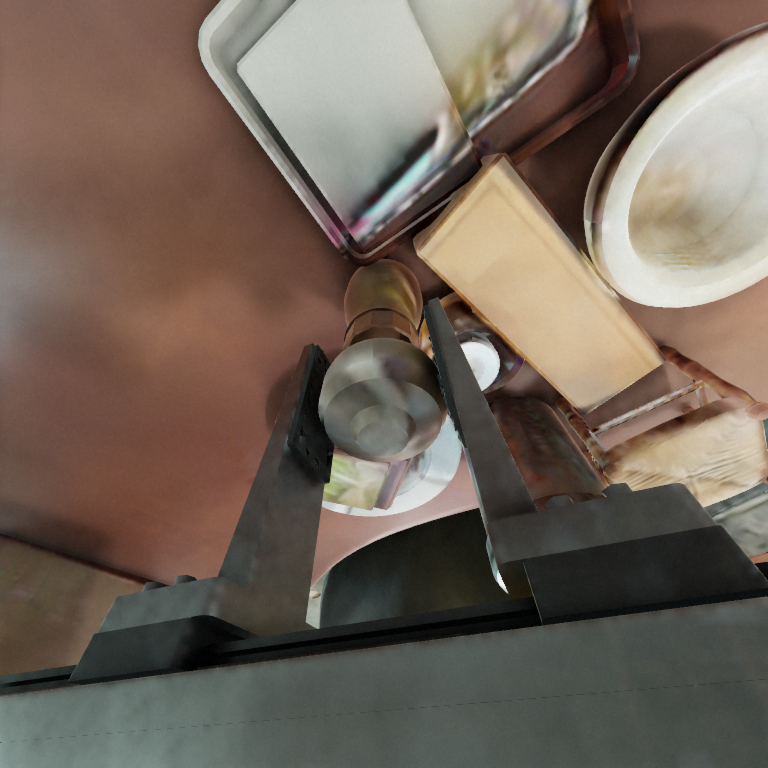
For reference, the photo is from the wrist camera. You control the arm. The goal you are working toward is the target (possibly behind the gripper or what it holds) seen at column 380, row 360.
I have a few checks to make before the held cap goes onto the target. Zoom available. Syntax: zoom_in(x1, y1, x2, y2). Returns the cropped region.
zoom_in(260, 210, 520, 470)
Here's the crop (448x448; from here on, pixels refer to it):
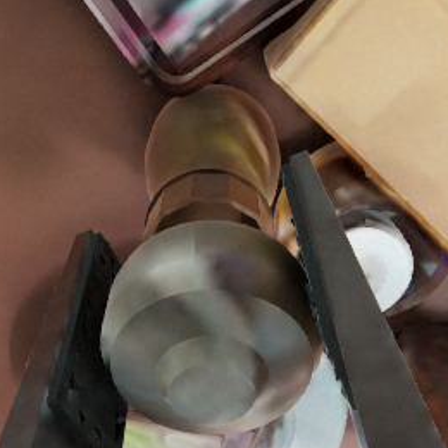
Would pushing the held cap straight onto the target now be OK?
Not yet. Swing the held cap's tail end 6° toward the camera, pivoting on its leading end. Move the held cap 1 mm left and 8 mm away from the camera. Then slide it straight on.
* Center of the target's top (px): (208, 259)
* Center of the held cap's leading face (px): (212, 303)
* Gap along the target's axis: 35 mm
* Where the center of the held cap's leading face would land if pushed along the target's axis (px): (214, 231)
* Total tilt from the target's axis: 6°
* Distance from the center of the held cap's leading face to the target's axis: 8 mm
